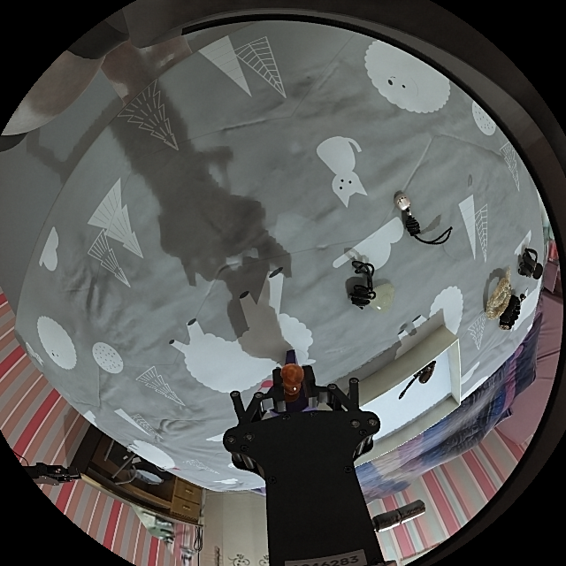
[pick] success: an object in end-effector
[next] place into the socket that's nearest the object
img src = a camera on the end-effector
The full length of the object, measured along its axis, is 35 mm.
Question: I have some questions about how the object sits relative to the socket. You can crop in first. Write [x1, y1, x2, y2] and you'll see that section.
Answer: [260, 350, 360, 450]
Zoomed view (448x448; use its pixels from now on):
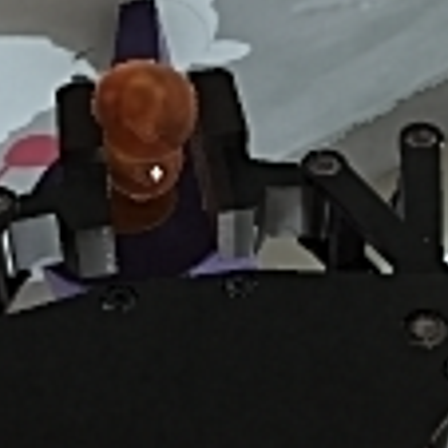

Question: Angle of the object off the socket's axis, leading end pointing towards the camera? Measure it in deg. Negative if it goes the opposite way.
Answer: -8

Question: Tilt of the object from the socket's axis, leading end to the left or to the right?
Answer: left

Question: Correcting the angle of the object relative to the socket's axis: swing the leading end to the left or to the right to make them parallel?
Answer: right

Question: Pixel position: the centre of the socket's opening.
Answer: [132, 201]

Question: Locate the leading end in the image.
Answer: [141, 193]

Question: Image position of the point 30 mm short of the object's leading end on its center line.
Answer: [144, 98]

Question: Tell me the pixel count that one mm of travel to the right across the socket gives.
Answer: 5.1

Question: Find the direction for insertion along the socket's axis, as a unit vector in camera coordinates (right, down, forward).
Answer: [0.22, 0.90, 0.37]

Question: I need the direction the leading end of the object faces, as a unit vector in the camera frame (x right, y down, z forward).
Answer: [0.01, 0.88, 0.47]

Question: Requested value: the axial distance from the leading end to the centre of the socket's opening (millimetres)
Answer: 4.2 mm

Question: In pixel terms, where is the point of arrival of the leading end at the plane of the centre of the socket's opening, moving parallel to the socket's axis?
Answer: [145, 205]

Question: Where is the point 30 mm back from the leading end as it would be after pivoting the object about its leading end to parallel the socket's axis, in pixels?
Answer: [107, 88]
